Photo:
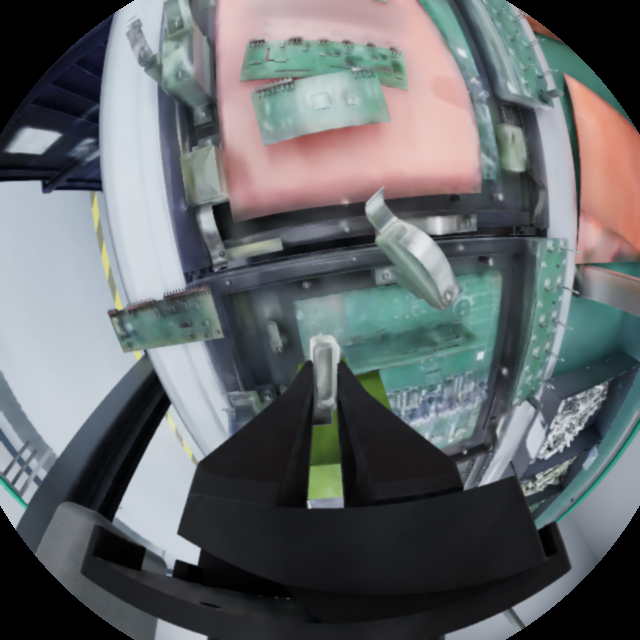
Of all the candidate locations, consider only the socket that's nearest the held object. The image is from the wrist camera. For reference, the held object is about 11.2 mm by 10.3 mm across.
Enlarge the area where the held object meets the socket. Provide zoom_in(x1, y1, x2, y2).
zoom_in(220, 300, 410, 490)
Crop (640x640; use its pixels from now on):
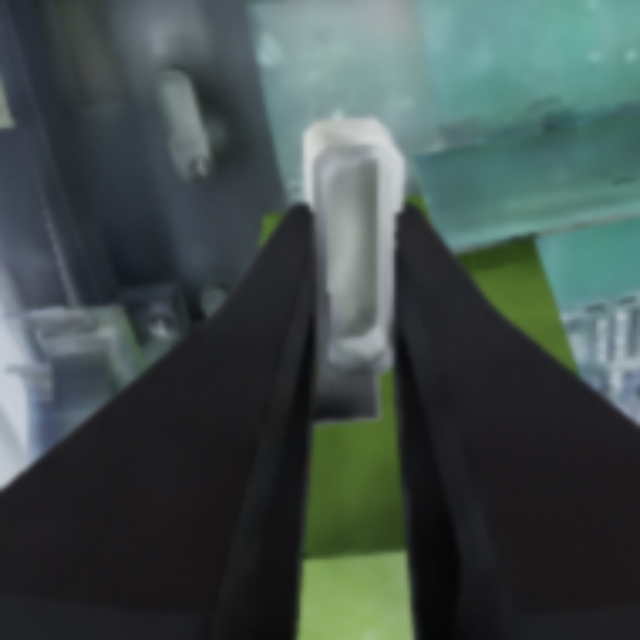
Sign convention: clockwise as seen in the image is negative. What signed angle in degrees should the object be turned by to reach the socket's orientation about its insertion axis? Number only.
-9
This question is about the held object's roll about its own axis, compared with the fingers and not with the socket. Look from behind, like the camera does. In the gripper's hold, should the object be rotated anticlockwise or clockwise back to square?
It should be rotated clockwise by 9 degrees.
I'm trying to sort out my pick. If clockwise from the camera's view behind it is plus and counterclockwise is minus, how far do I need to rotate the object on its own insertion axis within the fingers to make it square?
9°
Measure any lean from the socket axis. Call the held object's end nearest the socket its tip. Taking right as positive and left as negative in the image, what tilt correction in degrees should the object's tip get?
9°
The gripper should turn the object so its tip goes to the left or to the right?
So the tip goes to the right.
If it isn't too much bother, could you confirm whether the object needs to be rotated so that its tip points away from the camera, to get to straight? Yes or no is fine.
Yes
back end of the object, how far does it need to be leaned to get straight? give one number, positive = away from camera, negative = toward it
-3°
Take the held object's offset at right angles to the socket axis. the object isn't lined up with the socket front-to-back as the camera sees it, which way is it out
forward, toward the camera
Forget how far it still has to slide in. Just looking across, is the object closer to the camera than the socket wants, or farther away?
closer
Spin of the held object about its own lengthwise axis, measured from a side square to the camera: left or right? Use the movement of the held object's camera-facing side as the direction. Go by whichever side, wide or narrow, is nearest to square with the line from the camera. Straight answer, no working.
Right
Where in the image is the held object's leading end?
x=351, y=354
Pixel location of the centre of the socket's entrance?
x=338, y=396
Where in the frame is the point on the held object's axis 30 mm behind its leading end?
x=351, y=171
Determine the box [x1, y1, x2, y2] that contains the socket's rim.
[300, 369, 377, 424]
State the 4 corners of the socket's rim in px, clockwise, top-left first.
x=302, y=377, x=374, y=369, x=377, y=416, x=300, y=424
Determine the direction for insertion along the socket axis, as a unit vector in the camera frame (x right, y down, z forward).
[0.15, 0.91, 0.38]
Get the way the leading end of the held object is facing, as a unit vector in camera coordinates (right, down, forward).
[0.01, 0.95, 0.32]
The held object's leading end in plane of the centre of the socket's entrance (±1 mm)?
No
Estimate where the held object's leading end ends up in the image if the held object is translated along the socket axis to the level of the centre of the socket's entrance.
x=367, y=433
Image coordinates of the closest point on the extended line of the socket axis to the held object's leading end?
x=321, y=318
